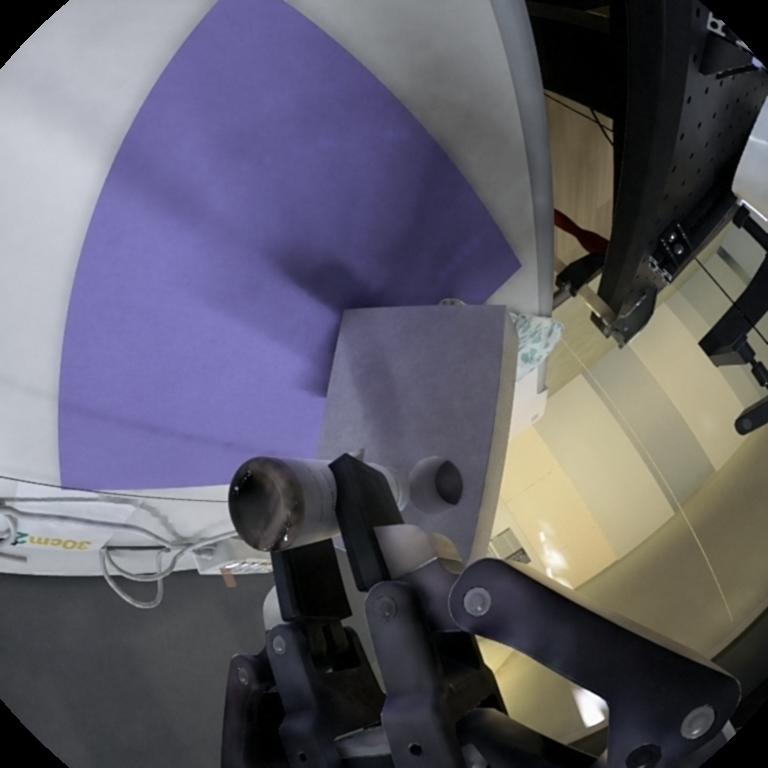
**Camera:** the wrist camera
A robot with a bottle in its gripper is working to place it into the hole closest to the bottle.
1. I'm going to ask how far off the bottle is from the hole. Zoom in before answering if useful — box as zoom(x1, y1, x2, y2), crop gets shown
zoom(170, 350, 470, 650)
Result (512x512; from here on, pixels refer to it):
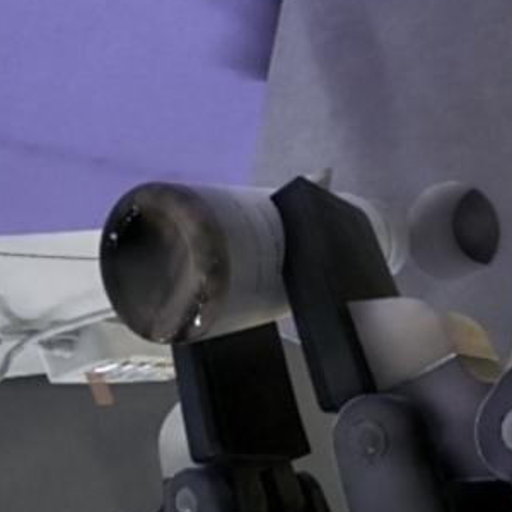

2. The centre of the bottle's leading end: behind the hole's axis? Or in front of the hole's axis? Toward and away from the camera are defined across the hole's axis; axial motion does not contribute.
behind

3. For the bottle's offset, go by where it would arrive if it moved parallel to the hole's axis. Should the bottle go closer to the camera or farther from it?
Closer

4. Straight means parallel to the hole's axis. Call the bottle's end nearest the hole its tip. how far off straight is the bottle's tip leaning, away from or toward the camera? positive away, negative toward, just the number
+5°

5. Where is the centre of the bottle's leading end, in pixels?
[372, 240]

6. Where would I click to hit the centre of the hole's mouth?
[451, 231]

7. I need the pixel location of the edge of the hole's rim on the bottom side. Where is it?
[458, 281]

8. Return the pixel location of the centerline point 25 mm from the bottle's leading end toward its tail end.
[325, 247]

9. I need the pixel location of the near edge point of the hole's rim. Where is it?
[499, 223]

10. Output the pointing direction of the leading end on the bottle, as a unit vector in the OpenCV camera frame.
[0.41, 0.23, 0.88]

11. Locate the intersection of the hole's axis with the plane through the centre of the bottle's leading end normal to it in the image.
[428, 235]
